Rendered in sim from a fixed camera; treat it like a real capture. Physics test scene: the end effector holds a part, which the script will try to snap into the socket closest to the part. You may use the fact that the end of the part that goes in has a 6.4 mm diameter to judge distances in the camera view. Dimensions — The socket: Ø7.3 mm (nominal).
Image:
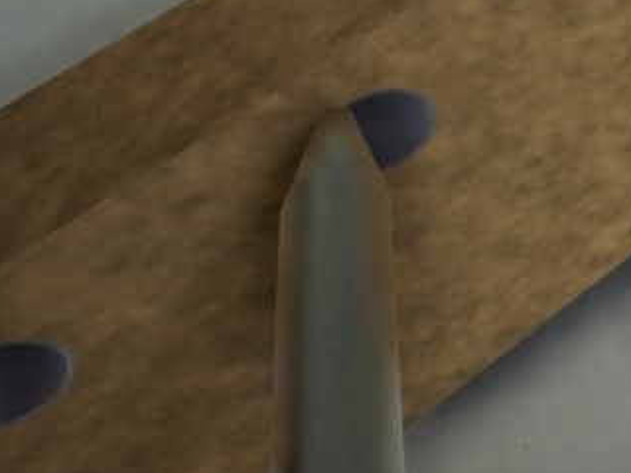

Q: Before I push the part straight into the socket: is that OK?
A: Not yet. Swing the part's tail end 9° to the right and 7° nearer to the camera, pivoting on its leading end. Move the part 2 mm to the right and 4 mm further from the camera. Then guide it straight in.

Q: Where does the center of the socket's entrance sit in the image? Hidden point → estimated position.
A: (379, 132)

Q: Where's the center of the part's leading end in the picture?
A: (335, 116)

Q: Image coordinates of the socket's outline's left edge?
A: (324, 151)

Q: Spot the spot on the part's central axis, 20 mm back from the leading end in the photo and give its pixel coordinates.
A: (339, 371)

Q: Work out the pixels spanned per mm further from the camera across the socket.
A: 9.7

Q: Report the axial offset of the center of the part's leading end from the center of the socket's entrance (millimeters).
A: 1 mm

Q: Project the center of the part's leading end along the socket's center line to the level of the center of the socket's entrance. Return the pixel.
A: (332, 105)

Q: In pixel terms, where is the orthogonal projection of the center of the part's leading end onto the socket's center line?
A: (382, 142)

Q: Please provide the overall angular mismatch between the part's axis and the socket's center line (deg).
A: 11°
